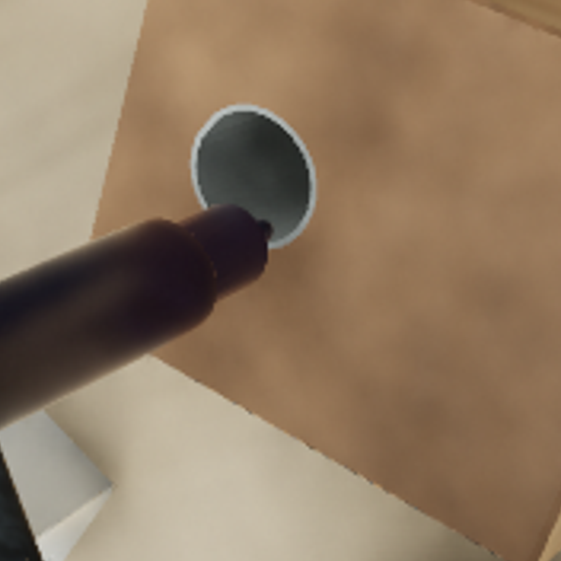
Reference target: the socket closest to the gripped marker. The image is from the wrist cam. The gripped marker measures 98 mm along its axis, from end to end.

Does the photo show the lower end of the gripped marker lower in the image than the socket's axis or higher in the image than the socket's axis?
Lower
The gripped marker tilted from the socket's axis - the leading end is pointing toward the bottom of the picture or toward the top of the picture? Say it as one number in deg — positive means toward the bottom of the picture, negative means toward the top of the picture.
-1
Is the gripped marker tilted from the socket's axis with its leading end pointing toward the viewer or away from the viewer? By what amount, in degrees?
0°
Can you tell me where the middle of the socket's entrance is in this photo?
[252, 177]
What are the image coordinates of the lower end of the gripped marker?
[267, 228]
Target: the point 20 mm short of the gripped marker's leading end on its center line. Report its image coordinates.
[163, 278]
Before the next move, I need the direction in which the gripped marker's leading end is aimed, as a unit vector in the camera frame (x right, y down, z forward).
[0.62, -0.31, 0.72]
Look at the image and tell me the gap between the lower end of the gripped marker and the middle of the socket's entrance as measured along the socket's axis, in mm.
1.3 mm
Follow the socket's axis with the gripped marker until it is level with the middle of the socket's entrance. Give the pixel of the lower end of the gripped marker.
[273, 225]
